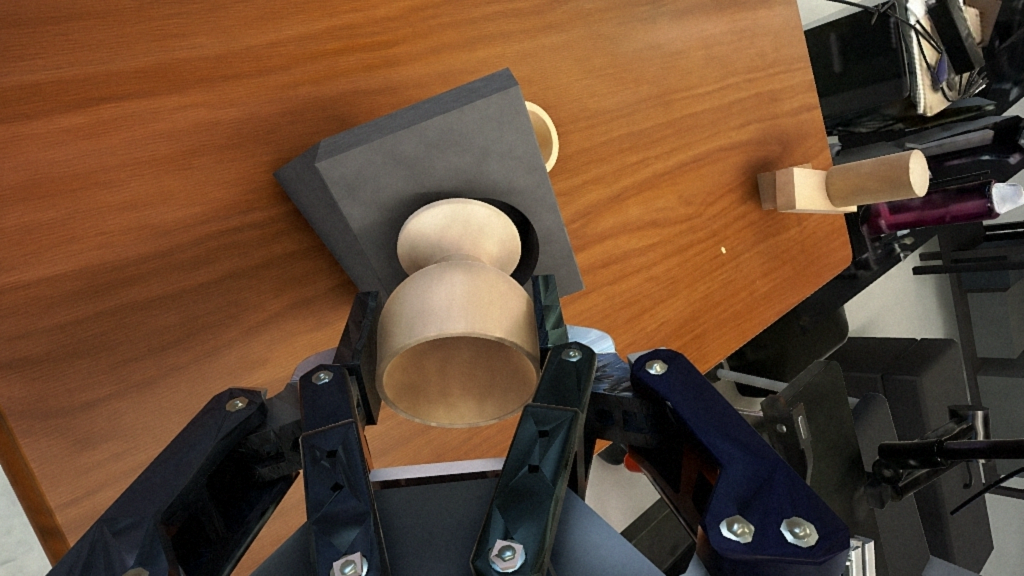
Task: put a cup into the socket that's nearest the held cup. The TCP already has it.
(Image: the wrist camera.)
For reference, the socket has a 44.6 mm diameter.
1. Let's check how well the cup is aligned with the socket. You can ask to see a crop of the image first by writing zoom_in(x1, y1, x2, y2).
zoom_in(260, 60, 630, 430)
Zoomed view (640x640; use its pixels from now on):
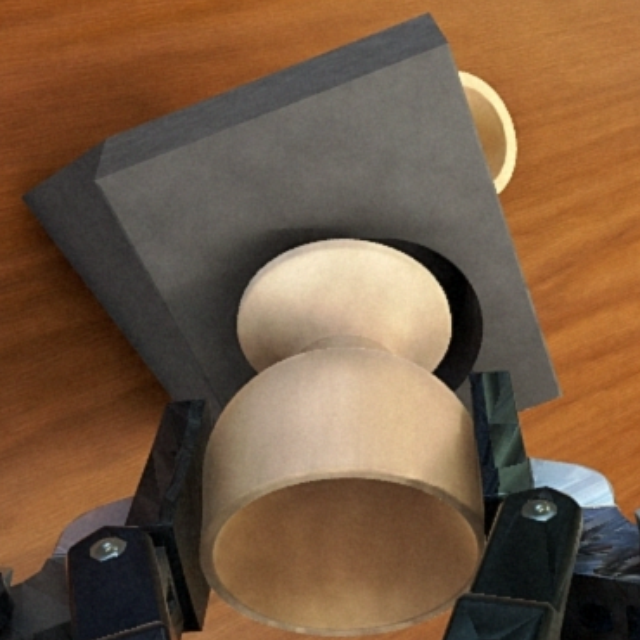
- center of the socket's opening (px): [377, 337]
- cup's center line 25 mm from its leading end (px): [346, 412]
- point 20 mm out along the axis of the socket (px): [388, 388]
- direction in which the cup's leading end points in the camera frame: [-0.07, -0.73, 0.68]
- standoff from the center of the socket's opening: 6.7 mm
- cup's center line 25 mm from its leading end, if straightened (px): [357, 385]
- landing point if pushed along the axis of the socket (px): [342, 302]

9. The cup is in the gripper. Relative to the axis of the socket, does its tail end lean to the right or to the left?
left

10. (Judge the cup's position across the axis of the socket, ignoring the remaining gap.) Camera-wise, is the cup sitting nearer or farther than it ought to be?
nearer

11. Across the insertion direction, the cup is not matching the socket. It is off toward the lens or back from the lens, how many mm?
Toward the lens, 9.5 mm.

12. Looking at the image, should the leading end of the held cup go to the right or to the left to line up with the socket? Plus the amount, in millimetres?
right, 5.5 mm

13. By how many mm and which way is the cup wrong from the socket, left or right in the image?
5.5 mm left

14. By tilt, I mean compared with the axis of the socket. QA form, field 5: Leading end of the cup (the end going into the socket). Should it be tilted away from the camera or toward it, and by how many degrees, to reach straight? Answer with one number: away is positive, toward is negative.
13.0°

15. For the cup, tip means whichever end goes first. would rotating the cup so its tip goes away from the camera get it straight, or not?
yes
